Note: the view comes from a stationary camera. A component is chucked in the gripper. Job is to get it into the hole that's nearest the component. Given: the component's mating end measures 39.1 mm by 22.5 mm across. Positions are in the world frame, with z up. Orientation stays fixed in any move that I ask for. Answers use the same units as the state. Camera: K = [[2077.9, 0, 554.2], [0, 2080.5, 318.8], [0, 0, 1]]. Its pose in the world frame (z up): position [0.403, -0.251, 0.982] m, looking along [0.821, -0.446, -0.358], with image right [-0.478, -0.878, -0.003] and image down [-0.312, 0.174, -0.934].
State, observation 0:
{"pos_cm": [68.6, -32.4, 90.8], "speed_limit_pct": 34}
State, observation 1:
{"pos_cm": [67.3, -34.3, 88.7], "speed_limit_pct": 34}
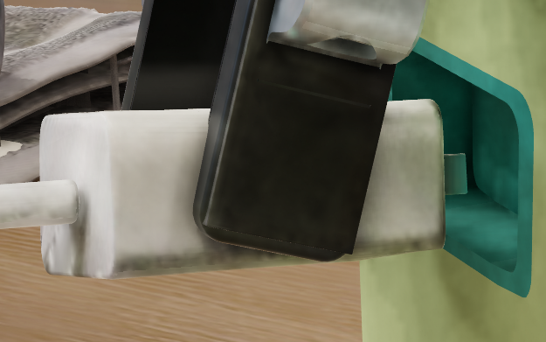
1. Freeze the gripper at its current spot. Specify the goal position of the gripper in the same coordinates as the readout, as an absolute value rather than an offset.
[67.3, -34.3, 88.7]
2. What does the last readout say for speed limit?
34%
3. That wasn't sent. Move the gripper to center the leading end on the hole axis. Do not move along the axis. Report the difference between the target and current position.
[0.0, 0.0, 0.2]
